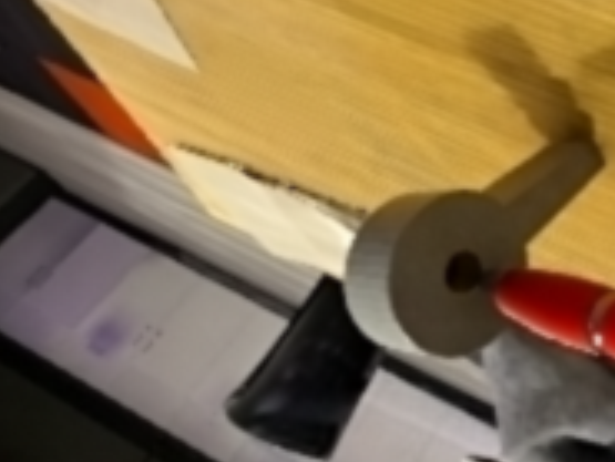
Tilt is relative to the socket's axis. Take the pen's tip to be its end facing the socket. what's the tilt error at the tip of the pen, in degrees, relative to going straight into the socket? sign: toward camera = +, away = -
-3.3°
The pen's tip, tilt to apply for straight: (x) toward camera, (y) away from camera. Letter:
x
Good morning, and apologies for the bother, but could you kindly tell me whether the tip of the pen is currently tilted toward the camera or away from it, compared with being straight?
Away
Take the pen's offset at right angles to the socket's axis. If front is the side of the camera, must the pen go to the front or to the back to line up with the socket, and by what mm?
To the back, 2 mm.
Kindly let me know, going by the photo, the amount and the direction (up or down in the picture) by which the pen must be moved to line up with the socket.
Up, 1 mm
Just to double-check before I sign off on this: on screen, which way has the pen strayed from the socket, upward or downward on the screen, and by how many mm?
Downward, 1 mm
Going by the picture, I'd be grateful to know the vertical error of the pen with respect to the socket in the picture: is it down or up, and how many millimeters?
Down, 1 mm
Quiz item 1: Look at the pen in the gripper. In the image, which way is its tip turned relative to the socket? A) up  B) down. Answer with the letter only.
A
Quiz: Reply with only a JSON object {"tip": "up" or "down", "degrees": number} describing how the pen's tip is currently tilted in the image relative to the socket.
{"tip": "up", "degrees": 6.5}
